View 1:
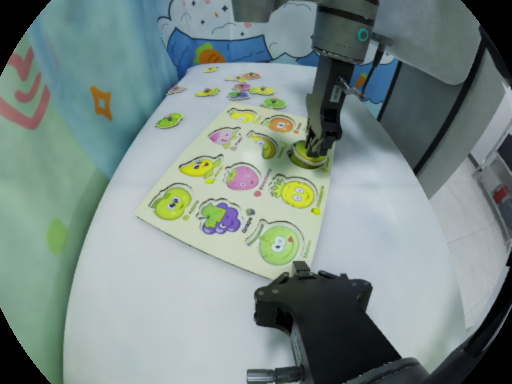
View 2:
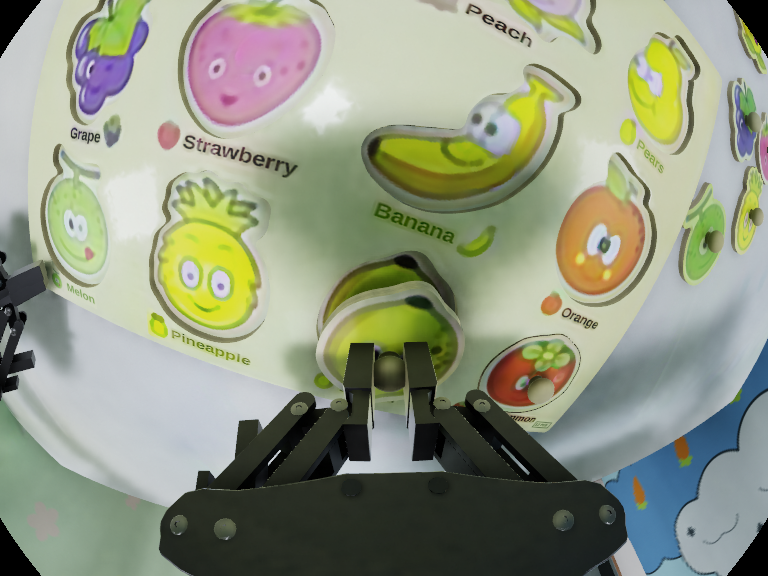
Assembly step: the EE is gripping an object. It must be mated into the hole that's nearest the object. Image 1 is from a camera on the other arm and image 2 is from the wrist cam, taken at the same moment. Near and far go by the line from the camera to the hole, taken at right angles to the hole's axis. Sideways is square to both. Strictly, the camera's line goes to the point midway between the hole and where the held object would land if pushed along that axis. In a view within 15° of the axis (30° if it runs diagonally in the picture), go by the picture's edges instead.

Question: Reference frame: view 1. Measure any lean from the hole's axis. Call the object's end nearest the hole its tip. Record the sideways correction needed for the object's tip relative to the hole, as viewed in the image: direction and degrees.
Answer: Right, 10°

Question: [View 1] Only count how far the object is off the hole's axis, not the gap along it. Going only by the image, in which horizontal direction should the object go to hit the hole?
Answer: Leftward
